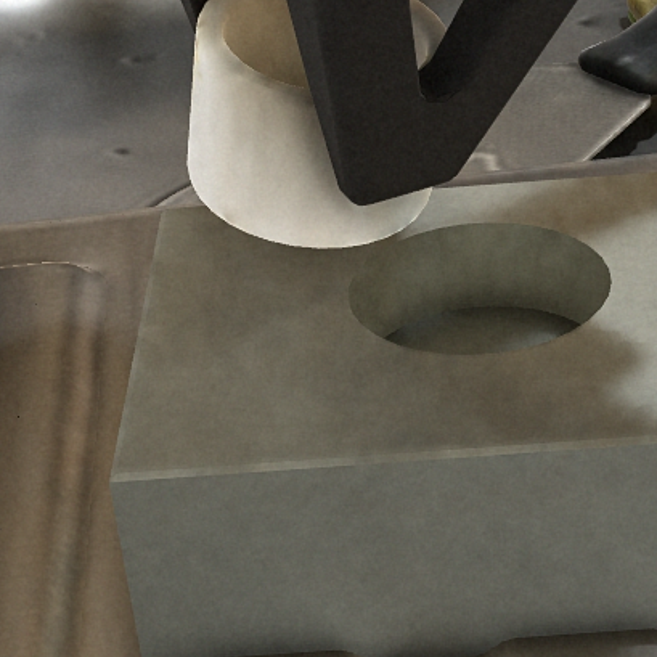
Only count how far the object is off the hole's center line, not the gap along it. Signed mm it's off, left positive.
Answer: 19 mm
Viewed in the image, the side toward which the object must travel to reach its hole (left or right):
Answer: Right
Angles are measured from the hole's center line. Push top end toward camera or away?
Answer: away
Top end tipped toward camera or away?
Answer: toward
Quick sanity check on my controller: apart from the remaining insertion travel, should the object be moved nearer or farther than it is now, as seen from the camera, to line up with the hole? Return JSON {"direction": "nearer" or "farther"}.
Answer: {"direction": "nearer"}
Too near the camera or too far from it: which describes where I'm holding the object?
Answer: Too far from it.
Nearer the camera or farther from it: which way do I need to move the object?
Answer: Nearer the camera.
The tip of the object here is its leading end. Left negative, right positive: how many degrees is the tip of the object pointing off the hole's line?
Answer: -11.0°
